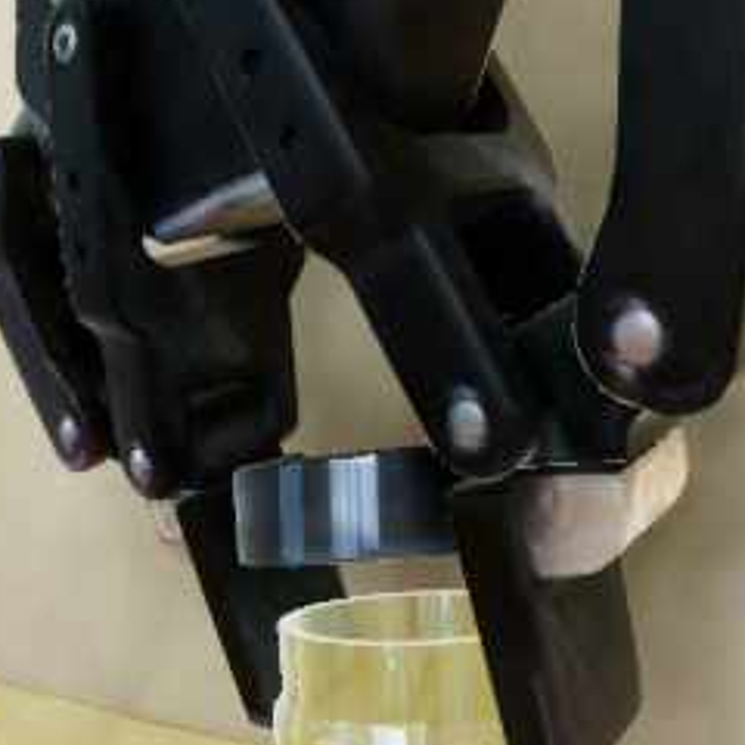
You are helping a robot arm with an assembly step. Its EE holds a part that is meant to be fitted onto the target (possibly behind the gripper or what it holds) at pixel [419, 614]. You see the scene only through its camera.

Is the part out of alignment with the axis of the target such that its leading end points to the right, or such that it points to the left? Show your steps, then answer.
Leading end at (406, 548)
10 mm back along its center line: (400, 473)
If it were straight, that would be at (403, 473)
The difference has a component of 2.6 px to the left
At about 7.59 px/mm, that's 2.6 / 7.59 = 0.3 mm
Its back end leans asin(0.3 / 10) = 2° that way, so its leading end points to the right
Answer: right

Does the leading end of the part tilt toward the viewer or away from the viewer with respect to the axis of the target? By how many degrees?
toward, 3 deg
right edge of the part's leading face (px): (570, 536)
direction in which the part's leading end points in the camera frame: [0.07, 0.99, 0.08]
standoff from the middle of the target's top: 9.2 mm
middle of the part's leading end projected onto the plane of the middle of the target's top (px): (409, 616)
